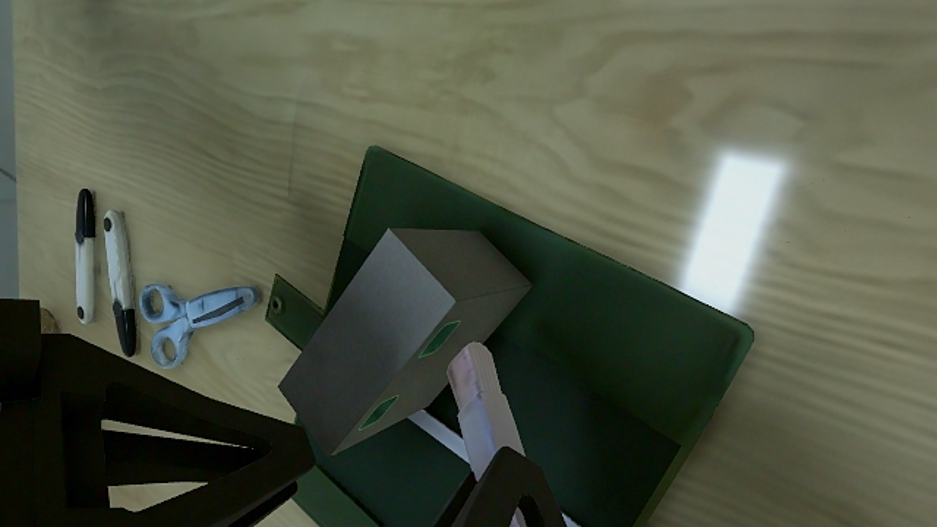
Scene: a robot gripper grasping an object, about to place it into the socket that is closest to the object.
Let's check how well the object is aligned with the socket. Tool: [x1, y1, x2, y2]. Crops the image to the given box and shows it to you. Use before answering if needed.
[340, 250, 560, 470]
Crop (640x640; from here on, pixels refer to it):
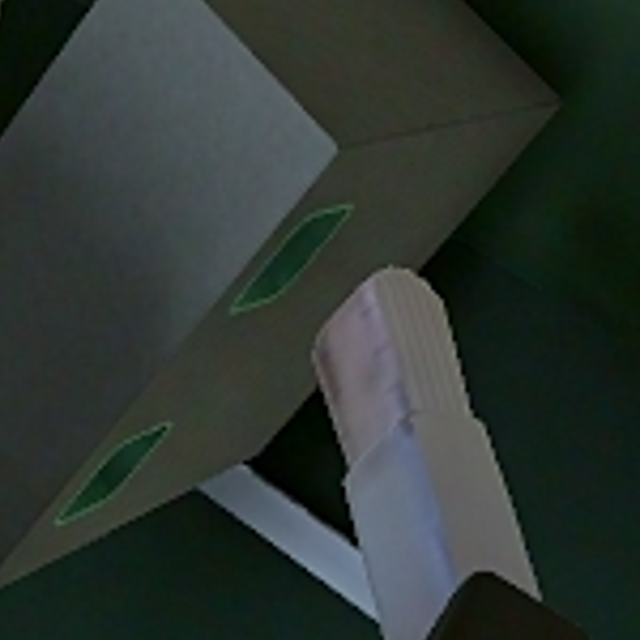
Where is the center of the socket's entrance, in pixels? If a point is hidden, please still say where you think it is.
(292, 258)
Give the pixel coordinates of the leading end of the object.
(368, 301)
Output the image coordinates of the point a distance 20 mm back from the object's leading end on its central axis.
(412, 451)
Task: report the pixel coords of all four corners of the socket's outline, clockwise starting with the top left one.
(303, 220), (354, 206), (281, 293), (228, 312)
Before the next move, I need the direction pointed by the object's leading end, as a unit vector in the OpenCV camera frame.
[-0.24, -0.71, 0.66]
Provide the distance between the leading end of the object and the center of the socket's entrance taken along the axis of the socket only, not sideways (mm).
10.0 mm
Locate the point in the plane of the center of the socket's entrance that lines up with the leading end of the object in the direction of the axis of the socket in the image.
(314, 240)
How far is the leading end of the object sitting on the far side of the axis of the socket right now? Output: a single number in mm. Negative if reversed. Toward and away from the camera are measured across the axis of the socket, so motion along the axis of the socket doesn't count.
0.7
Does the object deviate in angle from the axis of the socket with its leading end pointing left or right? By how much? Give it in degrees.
right, 22 degrees
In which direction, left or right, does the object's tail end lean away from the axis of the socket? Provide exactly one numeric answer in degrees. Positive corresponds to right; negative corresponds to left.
-22
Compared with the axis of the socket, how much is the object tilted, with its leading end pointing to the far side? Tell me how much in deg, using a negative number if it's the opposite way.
23
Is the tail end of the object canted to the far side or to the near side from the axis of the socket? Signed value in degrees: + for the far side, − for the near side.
-23
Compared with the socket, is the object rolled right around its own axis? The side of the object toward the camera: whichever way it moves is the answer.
no
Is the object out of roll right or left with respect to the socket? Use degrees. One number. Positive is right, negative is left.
-9
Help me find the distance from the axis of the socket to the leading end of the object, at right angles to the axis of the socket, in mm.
3.5 mm
